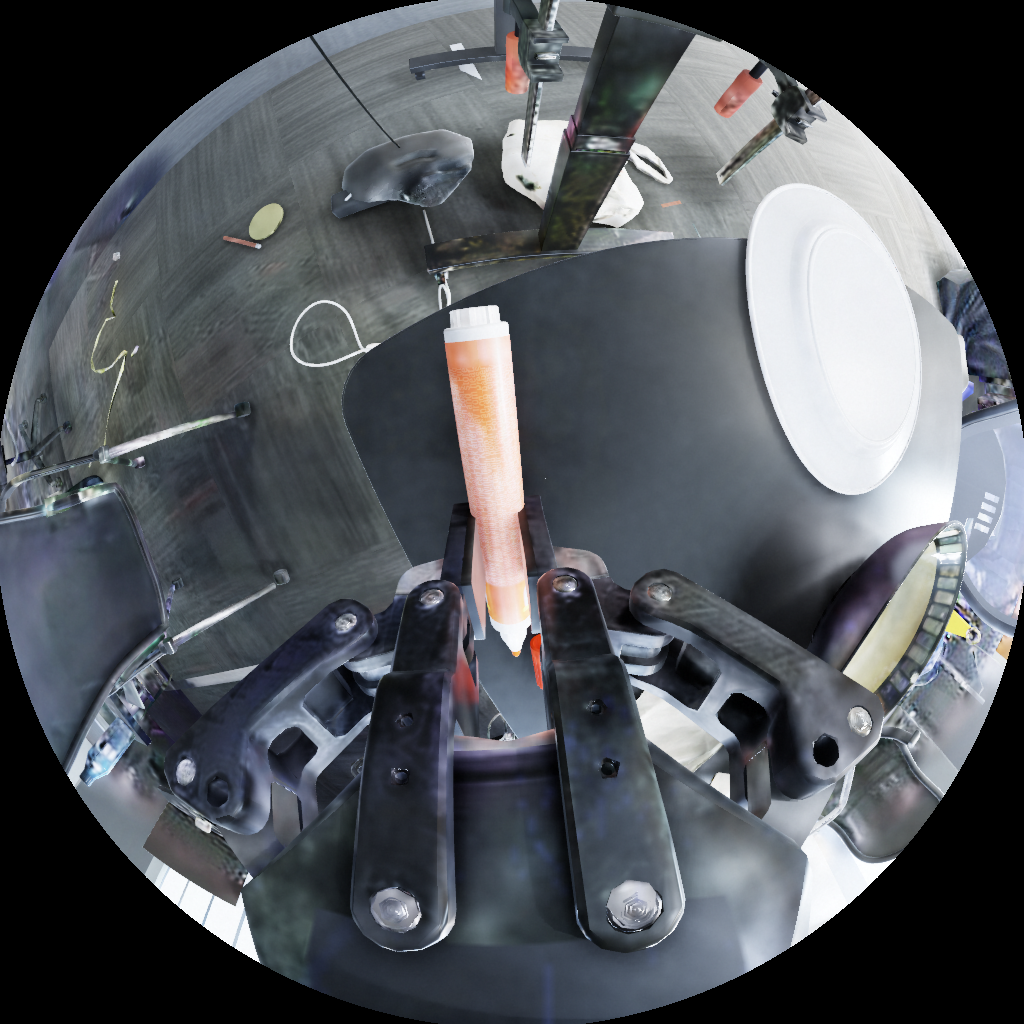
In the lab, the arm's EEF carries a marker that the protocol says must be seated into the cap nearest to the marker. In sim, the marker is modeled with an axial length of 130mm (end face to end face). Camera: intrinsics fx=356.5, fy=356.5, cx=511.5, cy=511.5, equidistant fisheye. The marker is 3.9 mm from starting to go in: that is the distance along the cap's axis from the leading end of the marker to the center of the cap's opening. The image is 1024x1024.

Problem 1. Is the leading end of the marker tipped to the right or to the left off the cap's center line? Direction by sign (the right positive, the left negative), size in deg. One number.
-1

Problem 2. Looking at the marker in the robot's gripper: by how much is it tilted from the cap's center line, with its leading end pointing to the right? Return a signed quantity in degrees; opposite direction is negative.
-1

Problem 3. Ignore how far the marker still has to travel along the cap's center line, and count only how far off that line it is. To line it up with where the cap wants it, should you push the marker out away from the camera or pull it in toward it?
Push out

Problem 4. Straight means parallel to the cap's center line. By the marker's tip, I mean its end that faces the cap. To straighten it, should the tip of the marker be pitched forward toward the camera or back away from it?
The tip should be pitched forward toward the camera.

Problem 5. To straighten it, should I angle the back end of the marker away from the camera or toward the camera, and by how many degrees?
Away from the camera, 14 degrees

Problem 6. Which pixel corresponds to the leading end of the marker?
(516, 656)

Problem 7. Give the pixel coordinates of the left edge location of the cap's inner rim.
(533, 643)

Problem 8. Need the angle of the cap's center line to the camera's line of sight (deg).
51 degrees

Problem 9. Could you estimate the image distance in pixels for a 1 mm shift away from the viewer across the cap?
1.3

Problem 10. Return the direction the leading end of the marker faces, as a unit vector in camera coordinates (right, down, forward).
[0.09, 0.85, 0.53]

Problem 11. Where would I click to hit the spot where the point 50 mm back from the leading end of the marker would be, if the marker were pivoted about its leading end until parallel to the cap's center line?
(503, 550)

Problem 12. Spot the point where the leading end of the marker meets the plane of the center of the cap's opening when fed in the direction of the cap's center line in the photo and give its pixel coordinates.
(517, 662)
